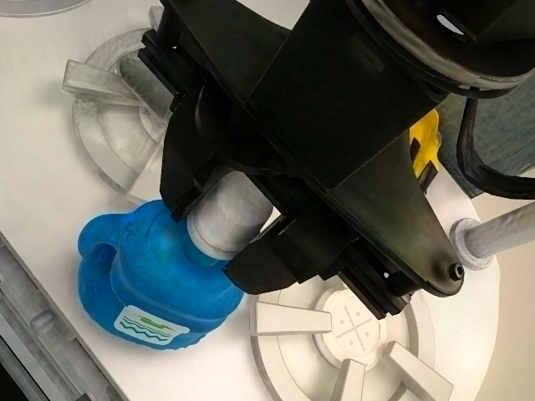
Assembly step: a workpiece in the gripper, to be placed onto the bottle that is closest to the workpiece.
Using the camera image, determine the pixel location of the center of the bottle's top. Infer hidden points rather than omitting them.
(213, 236)

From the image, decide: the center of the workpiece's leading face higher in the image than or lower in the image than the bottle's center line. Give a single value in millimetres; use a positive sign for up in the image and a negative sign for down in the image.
4

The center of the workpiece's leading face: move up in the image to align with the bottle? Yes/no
No

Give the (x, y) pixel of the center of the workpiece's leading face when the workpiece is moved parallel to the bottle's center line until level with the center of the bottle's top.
(220, 227)

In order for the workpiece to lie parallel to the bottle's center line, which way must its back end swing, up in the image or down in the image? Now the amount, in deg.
Down, 3 degrees

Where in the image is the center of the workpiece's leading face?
(221, 226)

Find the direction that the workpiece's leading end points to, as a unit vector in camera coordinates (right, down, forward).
[-0.39, 0.41, 0.83]

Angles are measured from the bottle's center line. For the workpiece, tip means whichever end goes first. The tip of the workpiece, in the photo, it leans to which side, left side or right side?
right

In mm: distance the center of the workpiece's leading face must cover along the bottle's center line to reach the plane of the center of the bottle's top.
2 mm
